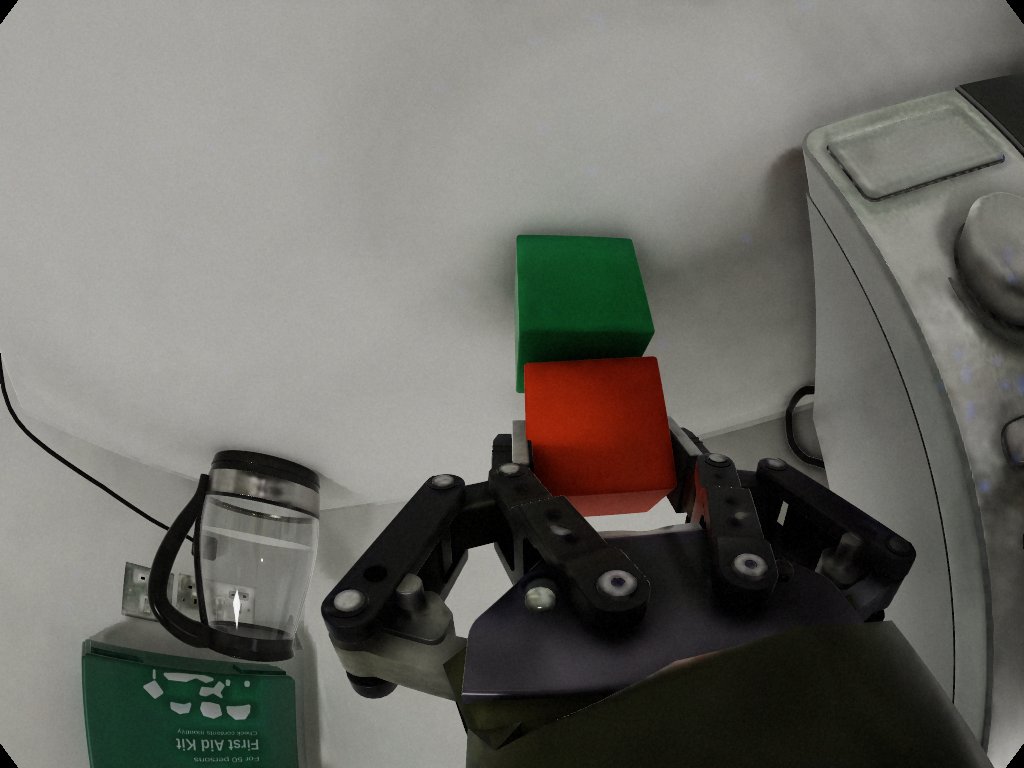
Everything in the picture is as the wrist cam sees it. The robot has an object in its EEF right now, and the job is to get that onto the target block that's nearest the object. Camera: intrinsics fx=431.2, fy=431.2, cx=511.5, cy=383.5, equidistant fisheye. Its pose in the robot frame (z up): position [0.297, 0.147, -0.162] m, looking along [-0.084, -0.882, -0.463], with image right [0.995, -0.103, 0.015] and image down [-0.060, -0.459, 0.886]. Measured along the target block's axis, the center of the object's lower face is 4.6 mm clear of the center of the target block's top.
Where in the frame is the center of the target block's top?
[579, 366]
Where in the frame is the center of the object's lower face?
[587, 387]
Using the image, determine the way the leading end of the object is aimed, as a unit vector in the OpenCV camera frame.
[-0.01, -0.89, 0.45]
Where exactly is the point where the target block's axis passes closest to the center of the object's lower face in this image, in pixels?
[580, 376]
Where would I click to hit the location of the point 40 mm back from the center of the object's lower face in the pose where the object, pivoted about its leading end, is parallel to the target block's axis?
[596, 481]
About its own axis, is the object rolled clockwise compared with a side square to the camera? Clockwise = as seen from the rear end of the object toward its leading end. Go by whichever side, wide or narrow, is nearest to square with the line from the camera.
Yes
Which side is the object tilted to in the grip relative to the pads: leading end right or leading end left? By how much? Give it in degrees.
0°
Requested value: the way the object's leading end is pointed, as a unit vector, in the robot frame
[0.00, 0.02, -1.00]
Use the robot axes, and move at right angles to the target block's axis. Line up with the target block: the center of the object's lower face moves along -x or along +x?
-x
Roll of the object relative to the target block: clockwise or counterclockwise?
Counterclockwise
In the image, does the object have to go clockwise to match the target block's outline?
Yes.
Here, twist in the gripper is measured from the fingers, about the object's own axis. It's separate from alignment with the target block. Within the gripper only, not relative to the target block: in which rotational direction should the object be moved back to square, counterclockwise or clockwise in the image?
Clockwise
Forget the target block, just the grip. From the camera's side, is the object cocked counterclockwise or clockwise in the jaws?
counterclockwise
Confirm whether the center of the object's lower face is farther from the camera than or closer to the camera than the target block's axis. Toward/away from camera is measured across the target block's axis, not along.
Farther
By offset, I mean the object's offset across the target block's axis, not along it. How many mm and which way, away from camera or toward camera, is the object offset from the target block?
10.3 mm away from the camera.
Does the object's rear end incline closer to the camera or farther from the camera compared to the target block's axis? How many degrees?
Farther, 1°
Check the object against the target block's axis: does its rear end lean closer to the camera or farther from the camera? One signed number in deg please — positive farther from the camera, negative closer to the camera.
1
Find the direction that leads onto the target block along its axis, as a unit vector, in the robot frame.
[0.00, 0.00, -1.00]
